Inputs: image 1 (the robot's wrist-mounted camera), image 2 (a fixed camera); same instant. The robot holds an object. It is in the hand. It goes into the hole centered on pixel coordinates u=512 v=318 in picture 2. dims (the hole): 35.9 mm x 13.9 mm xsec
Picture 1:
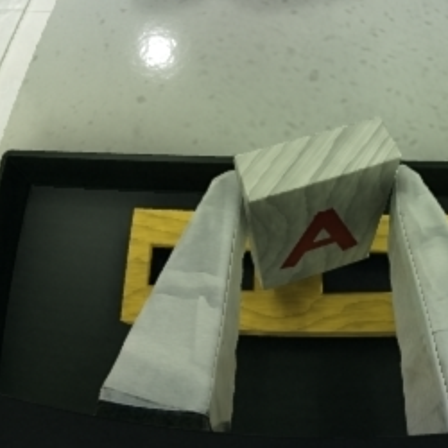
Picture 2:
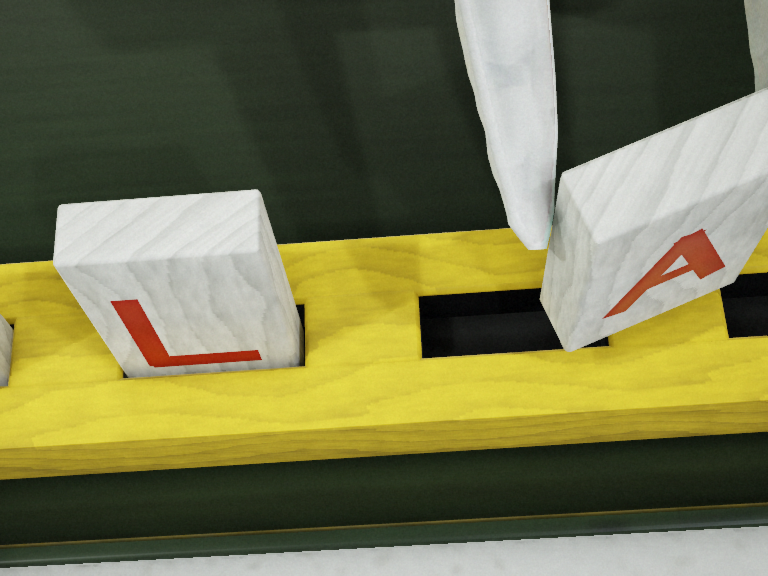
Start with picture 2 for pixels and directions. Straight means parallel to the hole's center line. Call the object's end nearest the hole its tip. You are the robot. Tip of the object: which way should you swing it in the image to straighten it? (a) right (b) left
a

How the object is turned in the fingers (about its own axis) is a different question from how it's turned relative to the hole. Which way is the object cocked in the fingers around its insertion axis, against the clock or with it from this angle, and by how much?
Against the clock, 20.4°

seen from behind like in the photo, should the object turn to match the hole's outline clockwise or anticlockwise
clockwise

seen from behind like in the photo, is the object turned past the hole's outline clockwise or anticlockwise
anticlockwise

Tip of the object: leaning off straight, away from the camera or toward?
Away

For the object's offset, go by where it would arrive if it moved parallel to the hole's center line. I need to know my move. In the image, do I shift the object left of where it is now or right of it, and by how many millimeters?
Left of it, 22.0 mm

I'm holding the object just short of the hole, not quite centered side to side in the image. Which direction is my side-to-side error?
Rightward.

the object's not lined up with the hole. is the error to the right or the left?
to the right
